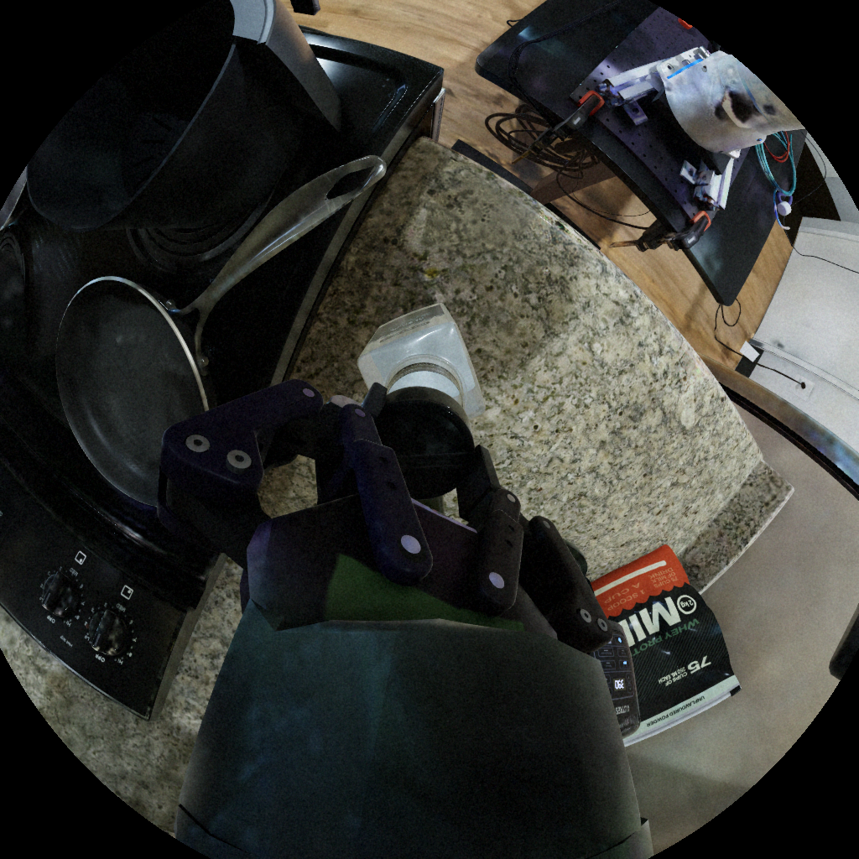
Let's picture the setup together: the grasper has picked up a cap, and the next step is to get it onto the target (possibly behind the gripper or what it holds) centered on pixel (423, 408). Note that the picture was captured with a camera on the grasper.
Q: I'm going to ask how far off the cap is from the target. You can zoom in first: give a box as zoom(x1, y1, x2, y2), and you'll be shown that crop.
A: zoom(340, 340, 500, 500)
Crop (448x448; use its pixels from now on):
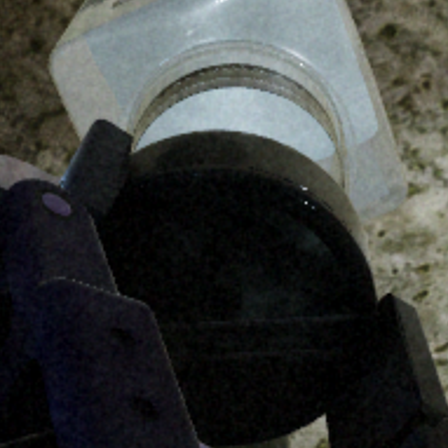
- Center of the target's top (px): [235, 191]
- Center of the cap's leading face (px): [220, 268]
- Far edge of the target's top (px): [235, 292]
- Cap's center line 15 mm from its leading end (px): [215, 310]
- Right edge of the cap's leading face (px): [368, 270]
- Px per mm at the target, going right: 4.8
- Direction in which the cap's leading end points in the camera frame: [0.02, -0.46, 0.89]
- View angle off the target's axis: 24.1 degrees
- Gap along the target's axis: 28.6 mm
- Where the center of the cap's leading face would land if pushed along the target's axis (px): [220, 203]
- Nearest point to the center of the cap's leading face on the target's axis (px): [236, 255]
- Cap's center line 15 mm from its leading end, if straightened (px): [219, 311]
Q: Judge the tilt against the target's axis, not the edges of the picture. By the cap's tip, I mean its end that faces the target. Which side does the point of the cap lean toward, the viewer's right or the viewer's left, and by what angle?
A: The viewer's right, 2.9°
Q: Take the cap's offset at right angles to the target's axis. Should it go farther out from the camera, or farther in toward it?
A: Farther in toward the camera, 2.7 mm.
